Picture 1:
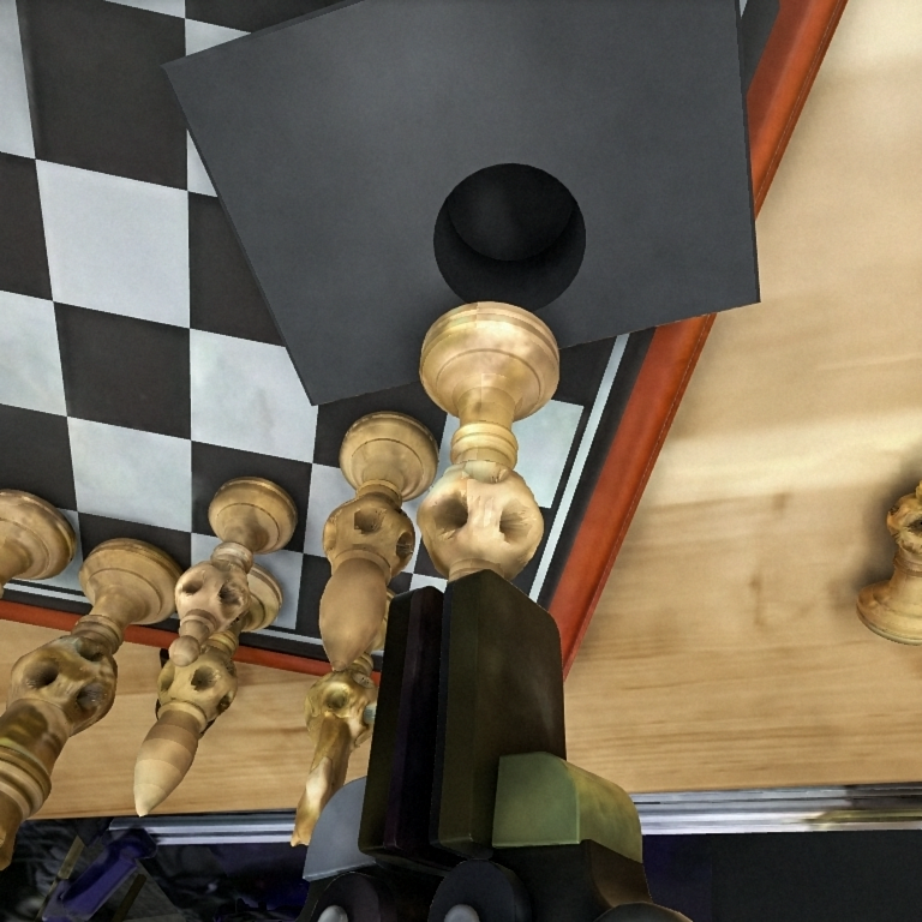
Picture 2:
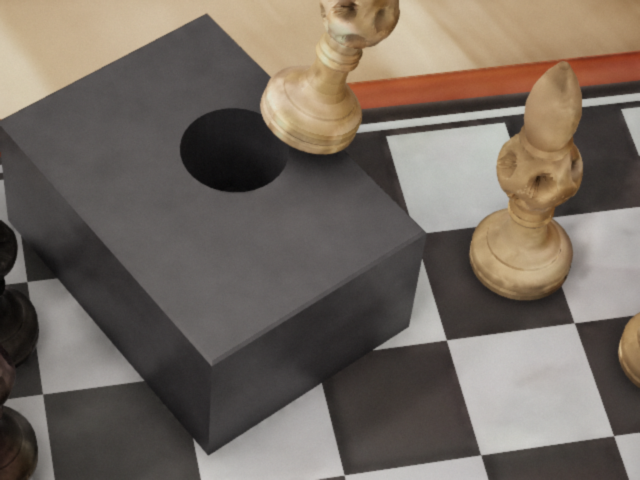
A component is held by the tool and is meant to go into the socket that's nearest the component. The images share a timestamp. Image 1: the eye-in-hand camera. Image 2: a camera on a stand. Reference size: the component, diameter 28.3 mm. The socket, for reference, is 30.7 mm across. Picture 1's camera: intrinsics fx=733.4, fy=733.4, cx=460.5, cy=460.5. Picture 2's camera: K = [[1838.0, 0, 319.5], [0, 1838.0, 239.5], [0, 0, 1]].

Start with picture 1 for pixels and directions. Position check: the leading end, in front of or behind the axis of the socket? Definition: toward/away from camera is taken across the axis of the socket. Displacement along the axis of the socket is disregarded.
behind

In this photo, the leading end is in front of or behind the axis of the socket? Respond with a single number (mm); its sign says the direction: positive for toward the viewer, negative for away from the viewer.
-20

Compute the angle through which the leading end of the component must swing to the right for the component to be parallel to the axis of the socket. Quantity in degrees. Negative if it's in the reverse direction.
-0.9

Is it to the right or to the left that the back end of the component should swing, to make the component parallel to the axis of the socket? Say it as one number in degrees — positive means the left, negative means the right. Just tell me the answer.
-0.9

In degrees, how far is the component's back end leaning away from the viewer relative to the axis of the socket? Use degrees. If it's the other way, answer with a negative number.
16.4
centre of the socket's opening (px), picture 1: [509, 243]
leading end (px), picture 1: [490, 354]
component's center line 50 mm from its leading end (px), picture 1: [474, 558]
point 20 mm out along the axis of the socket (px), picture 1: [508, 277]
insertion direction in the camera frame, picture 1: [0.06, -0.55, 0.83]
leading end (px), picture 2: [307, 118]
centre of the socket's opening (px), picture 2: [234, 149]
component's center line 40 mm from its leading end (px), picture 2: [356, 16]
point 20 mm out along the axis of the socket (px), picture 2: [236, 103]
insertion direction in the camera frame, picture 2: [-0.07, 0.60, 0.80]
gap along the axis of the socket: 9 mm
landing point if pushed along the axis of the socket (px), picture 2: [305, 139]
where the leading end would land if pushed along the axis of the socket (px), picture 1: [491, 336]
